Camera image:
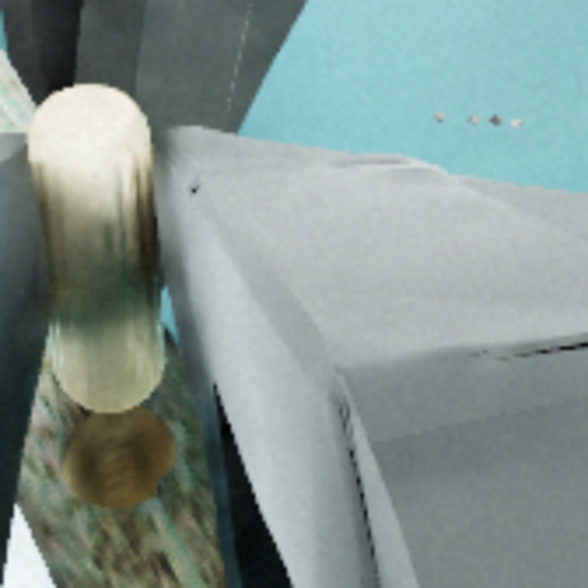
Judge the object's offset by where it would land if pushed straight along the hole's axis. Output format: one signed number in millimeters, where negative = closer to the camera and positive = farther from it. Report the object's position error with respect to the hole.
5

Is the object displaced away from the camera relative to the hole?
Yes

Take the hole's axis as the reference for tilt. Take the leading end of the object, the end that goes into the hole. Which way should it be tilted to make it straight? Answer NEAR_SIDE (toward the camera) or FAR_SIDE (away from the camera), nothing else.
FAR_SIDE

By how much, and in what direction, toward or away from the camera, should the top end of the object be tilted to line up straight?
6° toward the camera
